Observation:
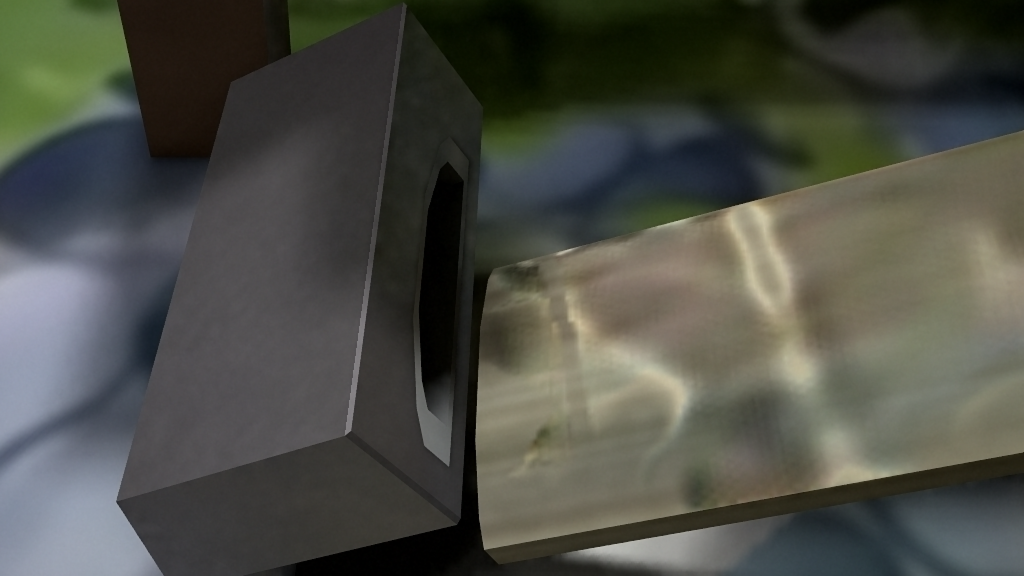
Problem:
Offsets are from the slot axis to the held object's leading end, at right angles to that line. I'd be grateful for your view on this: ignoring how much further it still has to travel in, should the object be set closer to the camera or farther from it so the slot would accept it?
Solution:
farther

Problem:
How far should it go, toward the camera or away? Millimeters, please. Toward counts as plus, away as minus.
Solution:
-6 mm

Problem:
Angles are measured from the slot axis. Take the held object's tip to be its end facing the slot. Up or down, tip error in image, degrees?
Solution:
Up 3°

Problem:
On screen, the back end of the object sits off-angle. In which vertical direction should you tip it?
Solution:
Up

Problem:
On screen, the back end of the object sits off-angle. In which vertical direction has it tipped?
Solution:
Down

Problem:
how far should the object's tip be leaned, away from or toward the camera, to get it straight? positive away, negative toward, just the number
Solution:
+4°

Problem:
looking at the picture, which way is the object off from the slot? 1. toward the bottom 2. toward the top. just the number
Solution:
1
